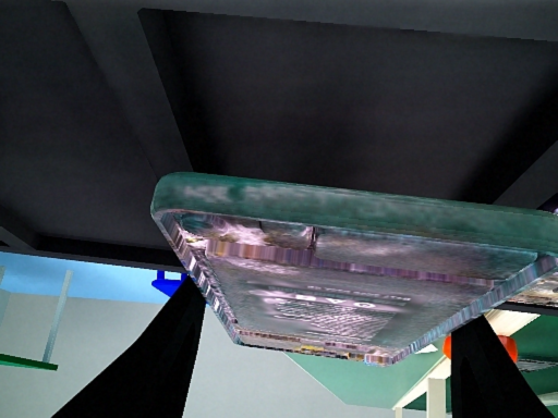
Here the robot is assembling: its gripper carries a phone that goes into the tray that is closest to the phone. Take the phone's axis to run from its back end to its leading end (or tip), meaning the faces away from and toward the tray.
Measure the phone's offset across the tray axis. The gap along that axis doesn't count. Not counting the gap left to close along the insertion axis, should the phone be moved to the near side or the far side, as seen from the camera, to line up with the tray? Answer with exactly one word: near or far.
near
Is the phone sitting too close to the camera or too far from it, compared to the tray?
Too far
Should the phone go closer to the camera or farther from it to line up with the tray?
Closer
